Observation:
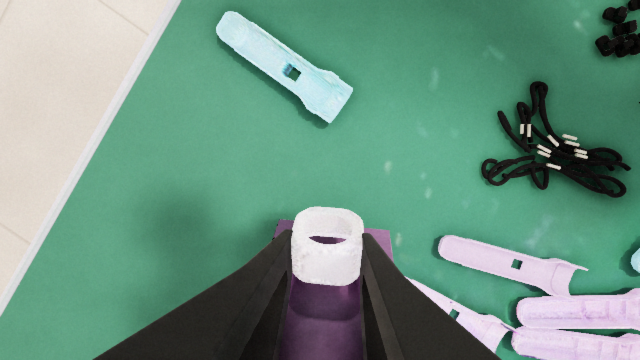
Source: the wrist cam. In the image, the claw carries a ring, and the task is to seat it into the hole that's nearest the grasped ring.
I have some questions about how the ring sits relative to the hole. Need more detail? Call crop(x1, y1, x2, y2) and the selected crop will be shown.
crop(260, 180, 410, 330)
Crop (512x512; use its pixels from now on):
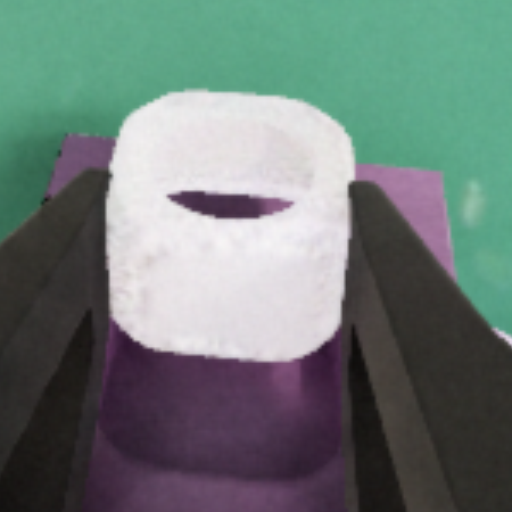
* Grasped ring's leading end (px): (227, 264)
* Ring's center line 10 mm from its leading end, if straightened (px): (233, 200)
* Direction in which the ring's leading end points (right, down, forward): [-0.02, 0.85, 0.52]
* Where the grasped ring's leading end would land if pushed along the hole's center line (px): (221, 336)
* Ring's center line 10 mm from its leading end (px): (230, 199)
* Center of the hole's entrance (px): (223, 364)

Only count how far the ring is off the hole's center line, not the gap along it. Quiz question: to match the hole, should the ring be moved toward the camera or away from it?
Toward it
